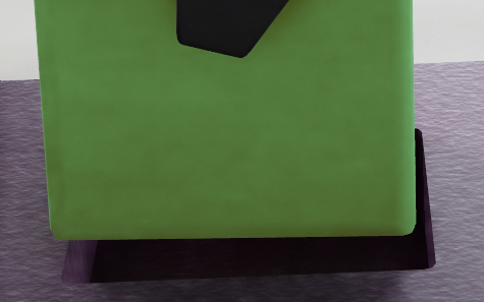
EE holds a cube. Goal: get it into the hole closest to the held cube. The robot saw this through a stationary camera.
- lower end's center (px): (243, 173)
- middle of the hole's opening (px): (252, 200)
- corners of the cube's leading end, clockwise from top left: (92, 114), (413, 109), (414, 239), (50, 244)
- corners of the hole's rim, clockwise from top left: (90, 140), (421, 127), (436, 269), (59, 284)
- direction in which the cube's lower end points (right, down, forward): [0.03, 0.94, 0.35]
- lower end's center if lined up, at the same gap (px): (250, 181)
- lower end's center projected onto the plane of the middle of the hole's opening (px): (244, 192)

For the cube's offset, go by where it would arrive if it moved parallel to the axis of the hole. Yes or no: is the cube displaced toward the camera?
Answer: No

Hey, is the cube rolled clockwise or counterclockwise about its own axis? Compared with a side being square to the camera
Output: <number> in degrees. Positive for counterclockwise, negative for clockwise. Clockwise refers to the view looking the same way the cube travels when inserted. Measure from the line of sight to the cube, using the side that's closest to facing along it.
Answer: -4

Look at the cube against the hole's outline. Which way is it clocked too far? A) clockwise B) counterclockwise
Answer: A

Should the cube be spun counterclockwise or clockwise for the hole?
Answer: Counterclockwise

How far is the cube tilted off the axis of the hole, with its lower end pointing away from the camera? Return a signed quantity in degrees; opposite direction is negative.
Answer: -1

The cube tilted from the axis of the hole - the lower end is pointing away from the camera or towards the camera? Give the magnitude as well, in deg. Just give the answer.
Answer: 1 degree towards

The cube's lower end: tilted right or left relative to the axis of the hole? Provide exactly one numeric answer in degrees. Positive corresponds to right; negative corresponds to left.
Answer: -1
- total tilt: 1 degree
